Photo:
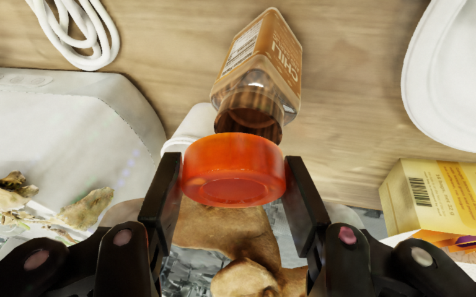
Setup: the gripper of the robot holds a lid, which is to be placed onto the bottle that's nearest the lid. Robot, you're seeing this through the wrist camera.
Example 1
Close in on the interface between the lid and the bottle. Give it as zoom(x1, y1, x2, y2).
zoom(160, 50, 350, 240)
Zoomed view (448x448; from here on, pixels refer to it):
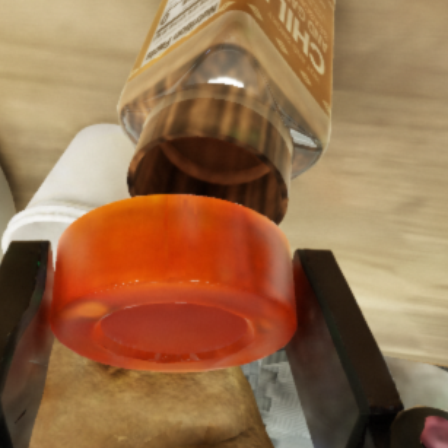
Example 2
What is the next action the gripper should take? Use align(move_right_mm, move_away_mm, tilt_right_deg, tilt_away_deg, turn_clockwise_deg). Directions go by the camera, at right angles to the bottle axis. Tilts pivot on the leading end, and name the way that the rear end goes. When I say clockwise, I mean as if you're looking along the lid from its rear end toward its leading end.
align(3.2, 5.8, -12, -7, 0)
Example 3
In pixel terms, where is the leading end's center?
x=174, y=260
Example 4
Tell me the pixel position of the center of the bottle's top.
x=205, y=195
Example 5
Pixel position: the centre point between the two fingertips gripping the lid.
x=172, y=274
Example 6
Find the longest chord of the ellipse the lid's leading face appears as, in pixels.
233 px
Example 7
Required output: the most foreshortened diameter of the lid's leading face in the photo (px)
115 px
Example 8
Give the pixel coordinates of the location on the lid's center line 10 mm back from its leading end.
x=174, y=309
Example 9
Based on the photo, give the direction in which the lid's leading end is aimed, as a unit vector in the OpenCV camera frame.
[0.00, -0.85, 0.53]
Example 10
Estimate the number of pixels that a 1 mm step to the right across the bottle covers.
4.4
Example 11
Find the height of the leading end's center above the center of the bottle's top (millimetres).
24.2 mm
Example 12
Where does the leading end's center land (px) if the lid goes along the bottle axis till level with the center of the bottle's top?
x=196, y=174
